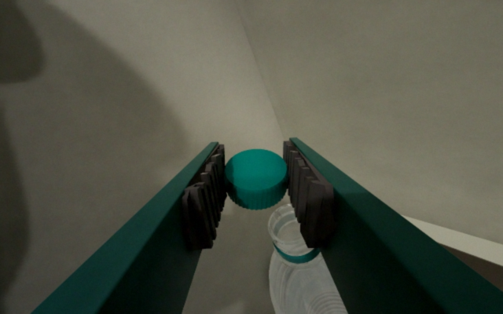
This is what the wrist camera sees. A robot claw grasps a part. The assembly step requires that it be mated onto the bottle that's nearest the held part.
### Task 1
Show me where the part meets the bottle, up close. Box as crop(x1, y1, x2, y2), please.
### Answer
crop(200, 120, 360, 280)
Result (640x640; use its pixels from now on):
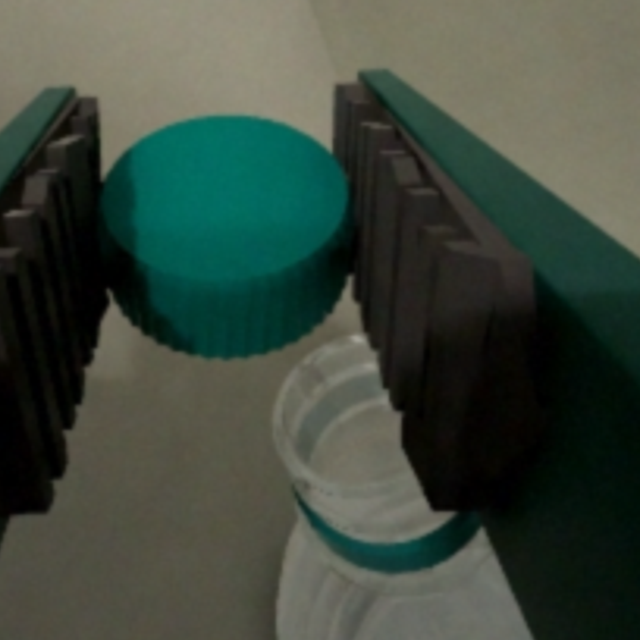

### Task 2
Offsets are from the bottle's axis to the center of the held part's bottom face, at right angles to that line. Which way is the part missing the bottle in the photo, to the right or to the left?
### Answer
It's missing it to the left.

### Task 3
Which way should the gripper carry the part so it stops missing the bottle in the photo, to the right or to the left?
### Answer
It should carry it to the right.

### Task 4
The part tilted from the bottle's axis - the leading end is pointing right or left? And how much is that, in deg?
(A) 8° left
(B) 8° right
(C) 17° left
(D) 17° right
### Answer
C

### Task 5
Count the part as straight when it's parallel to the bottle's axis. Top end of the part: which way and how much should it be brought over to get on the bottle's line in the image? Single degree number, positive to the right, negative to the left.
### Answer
-17°

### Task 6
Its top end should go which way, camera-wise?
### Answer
Away from the camera.

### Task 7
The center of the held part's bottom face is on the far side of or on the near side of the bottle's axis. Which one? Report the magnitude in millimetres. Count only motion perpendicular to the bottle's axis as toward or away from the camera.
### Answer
Far side, 3 mm

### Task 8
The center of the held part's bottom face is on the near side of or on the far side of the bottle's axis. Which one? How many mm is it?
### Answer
Far side, 3 mm
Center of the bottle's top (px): x=359, y=400
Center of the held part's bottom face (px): x=226, y=251
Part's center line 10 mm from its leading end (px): x=223, y=196
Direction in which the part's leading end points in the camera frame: [0.06, 0.79, 0.61]
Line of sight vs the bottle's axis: 42°
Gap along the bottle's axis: 30 mm
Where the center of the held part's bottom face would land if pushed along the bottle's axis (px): x=304, y=406
